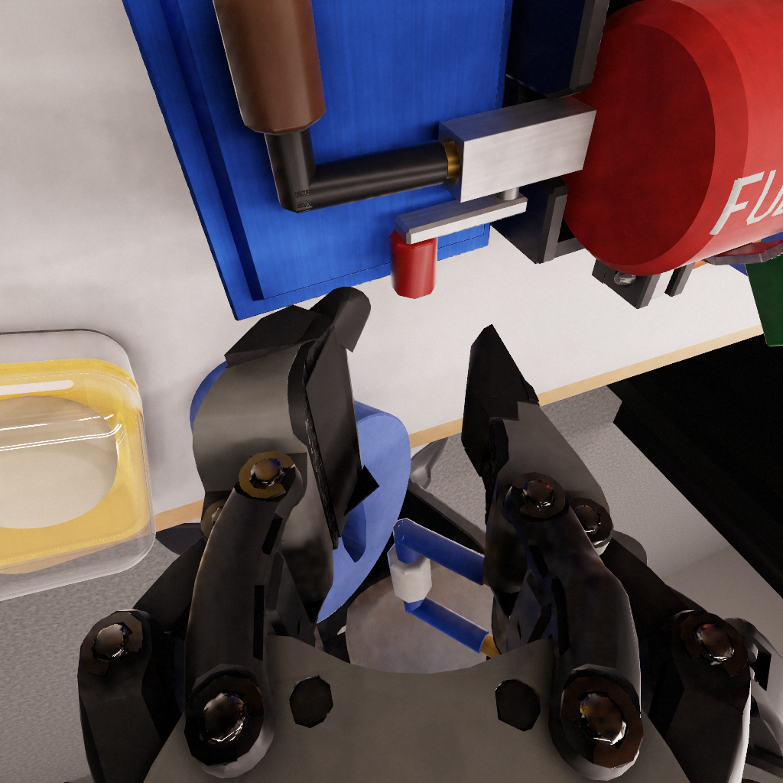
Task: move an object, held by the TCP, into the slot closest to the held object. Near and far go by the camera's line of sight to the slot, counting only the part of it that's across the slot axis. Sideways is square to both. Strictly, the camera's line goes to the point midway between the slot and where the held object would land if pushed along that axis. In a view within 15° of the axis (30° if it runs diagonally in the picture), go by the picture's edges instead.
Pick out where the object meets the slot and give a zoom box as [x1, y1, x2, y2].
[220, 360, 530, 670]
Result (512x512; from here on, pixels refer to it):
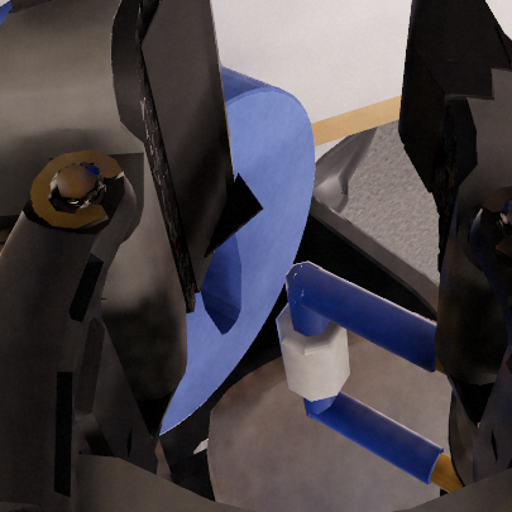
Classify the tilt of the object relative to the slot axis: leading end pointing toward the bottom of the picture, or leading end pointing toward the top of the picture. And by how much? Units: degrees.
0°
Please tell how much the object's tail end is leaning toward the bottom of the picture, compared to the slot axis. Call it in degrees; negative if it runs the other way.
0
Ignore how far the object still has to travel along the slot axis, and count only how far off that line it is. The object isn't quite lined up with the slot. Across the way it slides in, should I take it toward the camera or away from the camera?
away
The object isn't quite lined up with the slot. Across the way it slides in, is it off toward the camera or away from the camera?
toward
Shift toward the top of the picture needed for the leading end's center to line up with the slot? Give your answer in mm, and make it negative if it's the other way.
8
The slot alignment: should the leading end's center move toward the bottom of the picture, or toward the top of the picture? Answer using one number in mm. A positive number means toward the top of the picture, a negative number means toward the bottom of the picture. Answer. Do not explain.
8
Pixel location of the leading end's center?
[287, 332]
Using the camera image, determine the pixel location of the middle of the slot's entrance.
[218, 264]
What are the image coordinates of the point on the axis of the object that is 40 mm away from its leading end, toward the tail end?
[413, 400]
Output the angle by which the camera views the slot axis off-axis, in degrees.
64°
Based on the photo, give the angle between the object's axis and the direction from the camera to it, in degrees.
69°
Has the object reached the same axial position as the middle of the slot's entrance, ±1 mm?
no
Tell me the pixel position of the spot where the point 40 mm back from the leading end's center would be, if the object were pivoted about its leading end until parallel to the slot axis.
[413, 401]
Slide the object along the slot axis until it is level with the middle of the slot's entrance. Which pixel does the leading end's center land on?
[189, 279]
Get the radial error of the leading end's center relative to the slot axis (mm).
15 mm
